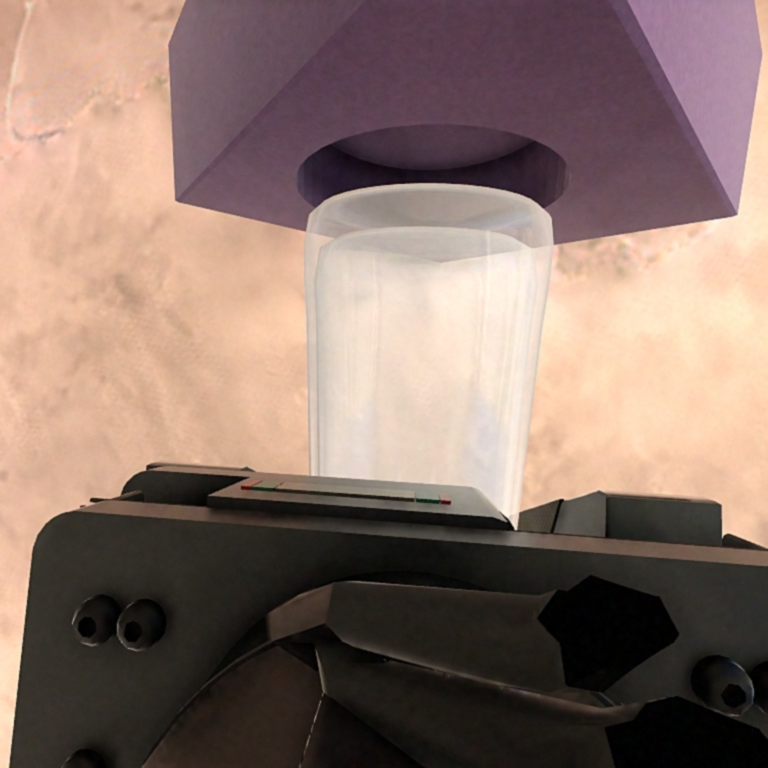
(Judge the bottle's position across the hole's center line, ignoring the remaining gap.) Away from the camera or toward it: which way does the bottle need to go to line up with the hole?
toward
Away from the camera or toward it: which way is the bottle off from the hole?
away
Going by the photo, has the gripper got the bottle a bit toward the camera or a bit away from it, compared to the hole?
A bit away from the camera, 3.5 mm.
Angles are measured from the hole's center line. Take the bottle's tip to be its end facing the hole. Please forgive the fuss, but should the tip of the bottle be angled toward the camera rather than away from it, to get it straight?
No
